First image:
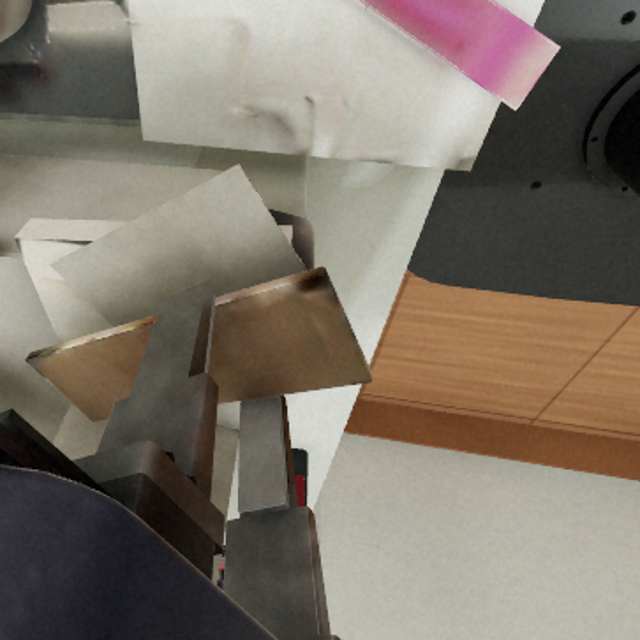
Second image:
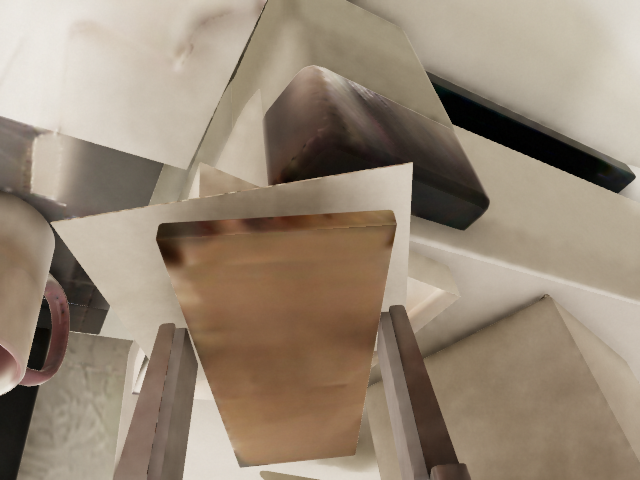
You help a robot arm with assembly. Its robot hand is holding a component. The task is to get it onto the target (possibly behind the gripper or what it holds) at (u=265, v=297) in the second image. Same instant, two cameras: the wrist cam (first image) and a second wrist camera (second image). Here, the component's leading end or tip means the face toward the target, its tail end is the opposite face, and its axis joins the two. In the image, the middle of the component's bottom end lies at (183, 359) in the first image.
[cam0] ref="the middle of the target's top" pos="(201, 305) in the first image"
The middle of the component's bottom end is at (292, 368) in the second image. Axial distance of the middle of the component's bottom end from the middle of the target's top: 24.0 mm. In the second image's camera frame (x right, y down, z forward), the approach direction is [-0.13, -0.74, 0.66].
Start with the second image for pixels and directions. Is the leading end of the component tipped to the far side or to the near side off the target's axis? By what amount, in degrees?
Far side, 1 degree
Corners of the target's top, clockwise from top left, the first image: (48, 264), (238, 163), (357, 347), (179, 391)
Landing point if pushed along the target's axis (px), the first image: (194, 319)
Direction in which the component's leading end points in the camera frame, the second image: [-0.07, -0.73, 0.68]
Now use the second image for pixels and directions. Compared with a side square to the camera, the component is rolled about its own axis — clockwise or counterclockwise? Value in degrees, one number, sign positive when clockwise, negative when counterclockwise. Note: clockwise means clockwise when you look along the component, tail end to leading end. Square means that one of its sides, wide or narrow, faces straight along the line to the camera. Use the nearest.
-2
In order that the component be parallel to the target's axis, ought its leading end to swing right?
No
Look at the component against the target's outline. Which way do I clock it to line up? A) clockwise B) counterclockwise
B
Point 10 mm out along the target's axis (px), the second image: (267, 322)
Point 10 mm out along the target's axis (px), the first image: (197, 321)
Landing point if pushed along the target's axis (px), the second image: (285, 307)
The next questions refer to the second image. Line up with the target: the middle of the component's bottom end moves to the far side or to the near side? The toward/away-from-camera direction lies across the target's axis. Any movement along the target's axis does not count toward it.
Near side
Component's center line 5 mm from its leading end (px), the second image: (292, 382)
